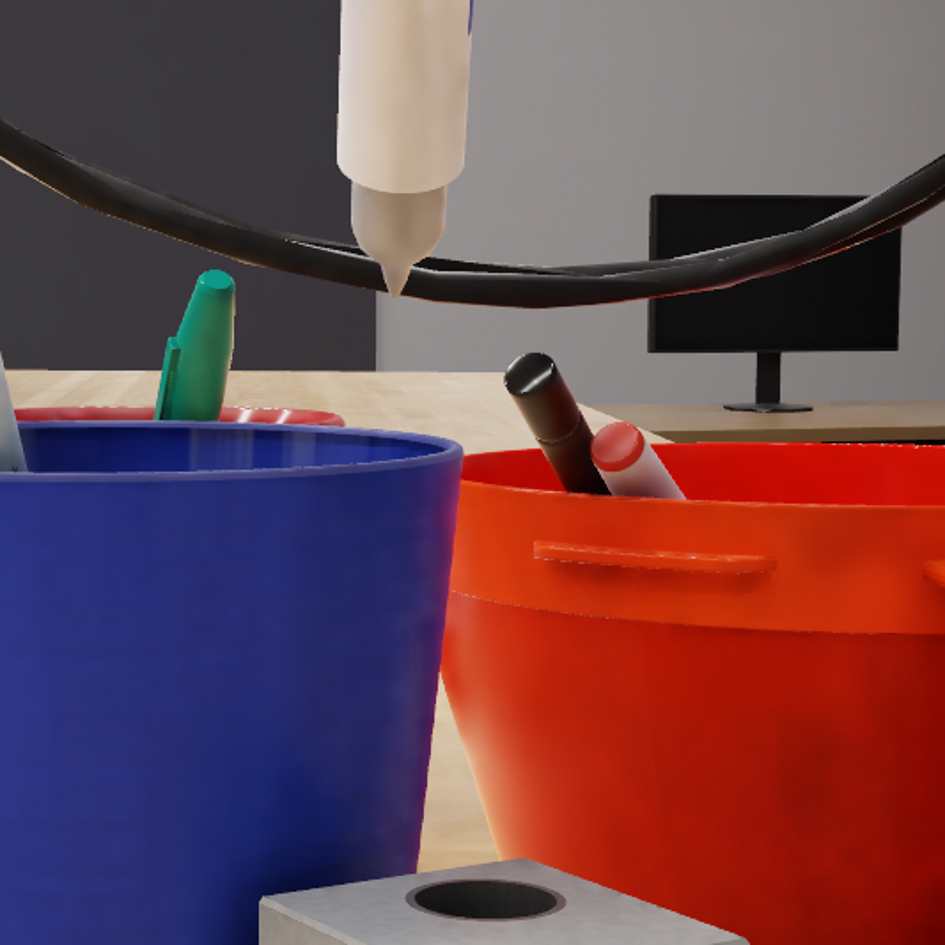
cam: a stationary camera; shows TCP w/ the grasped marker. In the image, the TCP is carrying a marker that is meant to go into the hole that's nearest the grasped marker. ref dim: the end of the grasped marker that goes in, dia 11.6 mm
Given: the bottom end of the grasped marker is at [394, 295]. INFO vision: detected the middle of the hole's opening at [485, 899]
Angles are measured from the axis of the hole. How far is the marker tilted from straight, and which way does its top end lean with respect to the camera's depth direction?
34 degrees, top end toward the camera
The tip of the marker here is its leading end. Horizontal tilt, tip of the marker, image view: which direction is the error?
Left
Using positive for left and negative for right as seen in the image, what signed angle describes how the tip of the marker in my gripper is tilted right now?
2°
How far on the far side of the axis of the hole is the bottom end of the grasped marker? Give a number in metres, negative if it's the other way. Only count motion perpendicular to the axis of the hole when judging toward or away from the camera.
-0.0010
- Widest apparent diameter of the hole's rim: 143 px
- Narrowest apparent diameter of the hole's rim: 38 px
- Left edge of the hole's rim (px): [414, 898]
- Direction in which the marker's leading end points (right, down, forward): [-0.01, 0.77, 0.64]
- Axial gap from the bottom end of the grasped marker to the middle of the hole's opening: 0.0589 m
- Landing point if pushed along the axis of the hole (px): [389, 900]
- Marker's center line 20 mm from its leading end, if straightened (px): [396, 83]
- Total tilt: 34 degrees
